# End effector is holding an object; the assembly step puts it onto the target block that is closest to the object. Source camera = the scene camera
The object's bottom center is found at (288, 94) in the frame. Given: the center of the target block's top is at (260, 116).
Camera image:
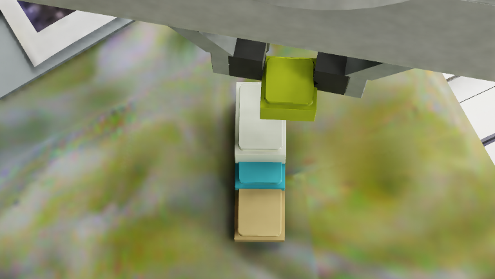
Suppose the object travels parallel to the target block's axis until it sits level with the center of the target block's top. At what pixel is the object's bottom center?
(286, 113)

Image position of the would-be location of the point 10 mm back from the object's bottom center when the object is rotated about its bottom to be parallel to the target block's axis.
(289, 82)

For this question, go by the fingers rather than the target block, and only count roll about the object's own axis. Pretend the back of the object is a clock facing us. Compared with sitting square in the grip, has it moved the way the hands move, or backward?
It has moved backward, 7.8°.

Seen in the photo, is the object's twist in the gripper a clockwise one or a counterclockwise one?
It's a counterclockwise twist.

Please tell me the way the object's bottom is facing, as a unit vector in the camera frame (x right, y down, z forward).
[0.00, 0.31, 0.95]

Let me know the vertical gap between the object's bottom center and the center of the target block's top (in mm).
16.4 mm

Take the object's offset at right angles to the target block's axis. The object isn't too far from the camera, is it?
Yes, it is.

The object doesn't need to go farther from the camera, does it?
No, it doesn't.

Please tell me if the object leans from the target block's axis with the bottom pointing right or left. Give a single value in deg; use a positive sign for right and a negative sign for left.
-0.4

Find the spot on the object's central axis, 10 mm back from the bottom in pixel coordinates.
(289, 82)

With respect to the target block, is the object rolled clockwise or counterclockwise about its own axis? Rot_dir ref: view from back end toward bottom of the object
Clockwise

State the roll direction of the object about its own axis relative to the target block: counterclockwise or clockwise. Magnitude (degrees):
Clockwise, 1.9°

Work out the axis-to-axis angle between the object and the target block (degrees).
0.5°
